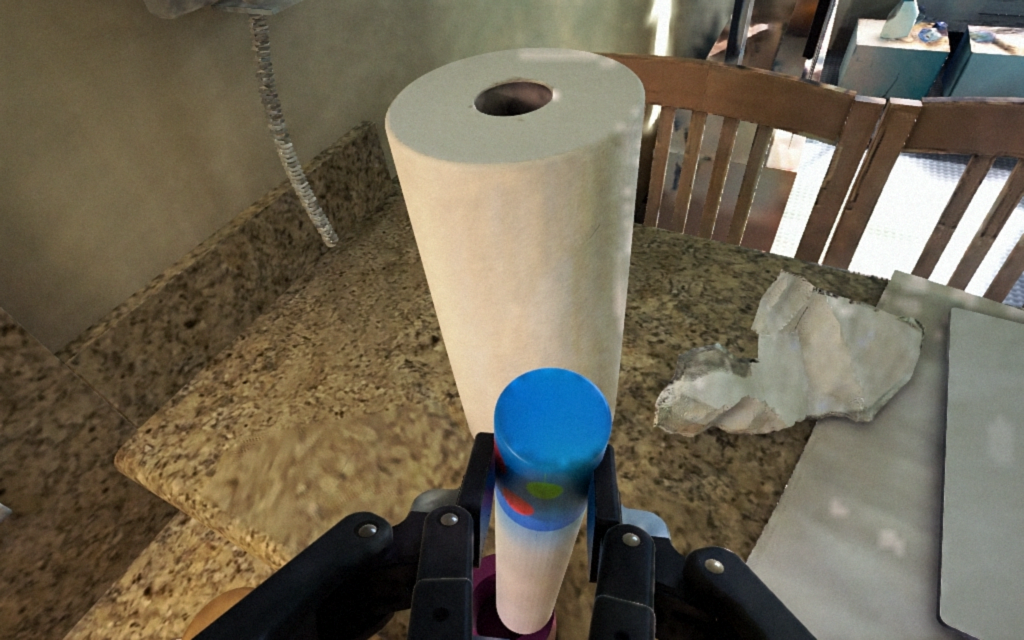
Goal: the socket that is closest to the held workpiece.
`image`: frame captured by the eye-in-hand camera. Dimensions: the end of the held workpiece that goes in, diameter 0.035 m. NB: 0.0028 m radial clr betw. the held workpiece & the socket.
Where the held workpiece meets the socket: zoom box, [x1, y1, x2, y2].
[420, 450, 610, 640]
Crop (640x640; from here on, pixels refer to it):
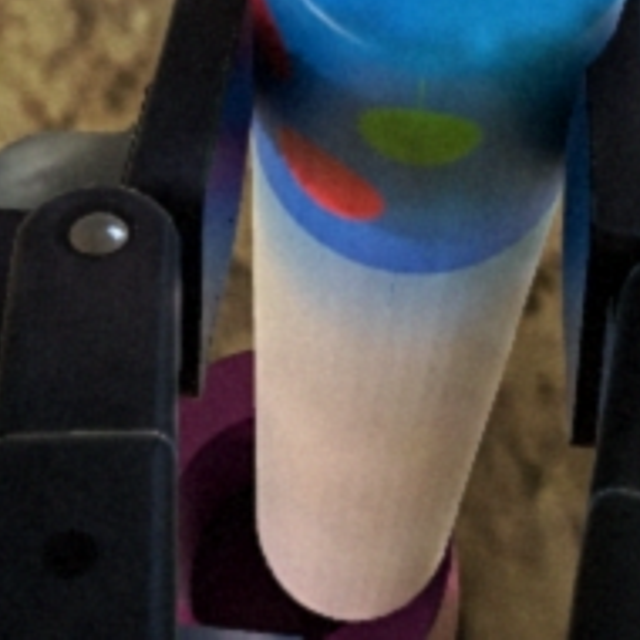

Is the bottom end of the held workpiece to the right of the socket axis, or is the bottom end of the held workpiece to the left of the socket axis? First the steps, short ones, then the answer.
Leading end at (353, 512), socket at (275, 527)
Gap along the axis ≈ 8.2 mm
Pushed straight in, it lands at (356, 525)
Its miss has a component of 78.6 px to the right
Scale that way ≈ 5.55 px/mm
Offset = 78.6 / 5.55 = 14.2 mm
So: right

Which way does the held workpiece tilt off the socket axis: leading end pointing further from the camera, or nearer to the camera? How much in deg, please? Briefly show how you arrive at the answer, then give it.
Leading end at (353, 512)
50 mm back along its center line: (359, 434)
If it were straight, that would be at (331, 418)
The difference has a component of 24.5 px nearer to the camera
At about 6.64 px/mm, that's 24.5 / 6.64 = 3.7 mm
Its tail end leans asin(3.7 / 50) = 4° that way, so its leading end points further from the camera
So: further, 4 degrees

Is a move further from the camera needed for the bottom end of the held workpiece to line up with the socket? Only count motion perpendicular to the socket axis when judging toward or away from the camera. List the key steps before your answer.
Leading end at (353, 512), socket at (275, 527)
Gap along the axis ≈ 8.2 mm
Pushed straight in, it lands at (356, 525)
Its miss has a component of 25.9 px nearer to the camera
Scale that way ≈ 5.94 px/mm
Offset = 25.9 / 5.94 = 4.4 mm
So: yes

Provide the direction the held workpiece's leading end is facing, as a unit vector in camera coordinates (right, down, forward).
[0.00, 0.65, 0.76]

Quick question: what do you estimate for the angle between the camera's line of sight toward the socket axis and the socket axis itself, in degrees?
16 degrees

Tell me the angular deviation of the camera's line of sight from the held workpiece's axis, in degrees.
13 degrees

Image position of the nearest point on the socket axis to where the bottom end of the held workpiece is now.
(270, 514)
